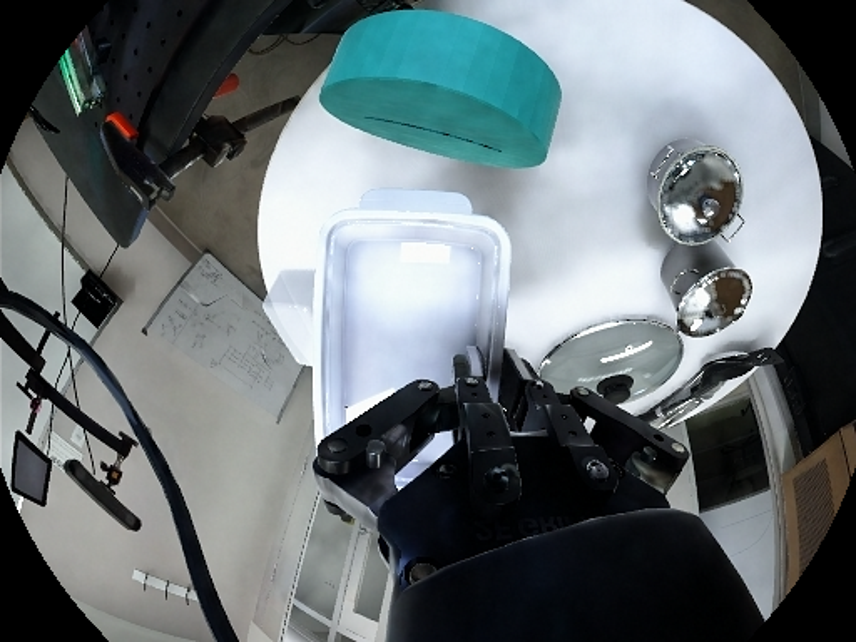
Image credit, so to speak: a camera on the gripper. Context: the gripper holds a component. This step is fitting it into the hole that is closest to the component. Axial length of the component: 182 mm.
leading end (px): (416, 189)
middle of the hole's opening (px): (431, 130)
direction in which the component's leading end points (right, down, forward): [0.07, -0.99, -0.10]
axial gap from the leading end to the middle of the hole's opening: 33.9 mm
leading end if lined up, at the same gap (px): (413, 189)
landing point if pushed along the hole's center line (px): (434, 129)
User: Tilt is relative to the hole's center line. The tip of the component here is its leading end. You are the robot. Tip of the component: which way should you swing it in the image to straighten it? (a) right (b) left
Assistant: a
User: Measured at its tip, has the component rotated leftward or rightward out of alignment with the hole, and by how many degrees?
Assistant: Leftward, 11°
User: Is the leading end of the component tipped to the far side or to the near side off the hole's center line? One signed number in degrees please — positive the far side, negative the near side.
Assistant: 14
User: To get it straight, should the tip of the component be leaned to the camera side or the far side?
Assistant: Lean it 14° to the camera side.
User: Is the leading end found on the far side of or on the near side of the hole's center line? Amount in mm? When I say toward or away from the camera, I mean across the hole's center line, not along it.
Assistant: Unclear from this view: probably between 16.0 mm to the near side and 1.0 mm to the near side. I'd look again from closer, or from another side.
